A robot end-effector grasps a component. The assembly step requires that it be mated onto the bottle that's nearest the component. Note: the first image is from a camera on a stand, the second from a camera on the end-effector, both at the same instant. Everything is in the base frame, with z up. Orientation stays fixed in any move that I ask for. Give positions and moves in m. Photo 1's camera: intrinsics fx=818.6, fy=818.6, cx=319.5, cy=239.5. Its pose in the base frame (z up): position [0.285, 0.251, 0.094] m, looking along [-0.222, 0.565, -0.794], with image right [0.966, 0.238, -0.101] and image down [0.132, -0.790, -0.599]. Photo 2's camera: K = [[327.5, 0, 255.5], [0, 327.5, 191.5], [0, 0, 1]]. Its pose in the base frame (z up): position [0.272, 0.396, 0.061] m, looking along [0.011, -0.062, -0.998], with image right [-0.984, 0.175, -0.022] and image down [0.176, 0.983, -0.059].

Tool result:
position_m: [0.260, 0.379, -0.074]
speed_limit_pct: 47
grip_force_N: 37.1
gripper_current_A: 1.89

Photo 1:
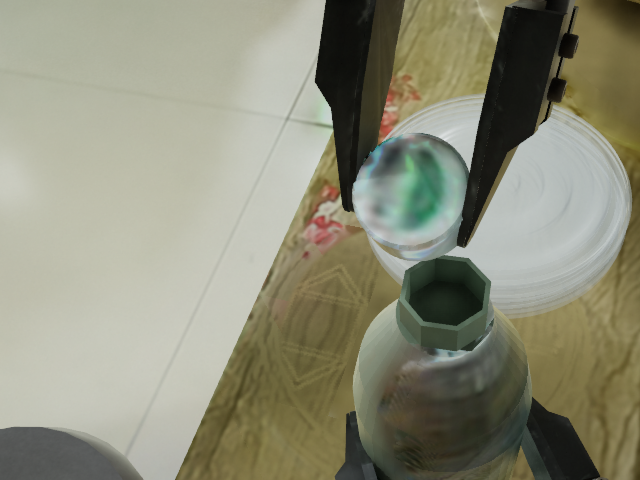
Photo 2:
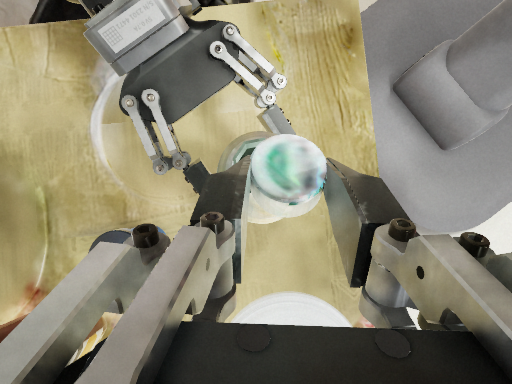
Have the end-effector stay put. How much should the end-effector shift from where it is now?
[0.000, 0.000, 0.000]

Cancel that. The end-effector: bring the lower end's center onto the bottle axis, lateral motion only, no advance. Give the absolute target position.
[0.269, 0.366, -0.074]
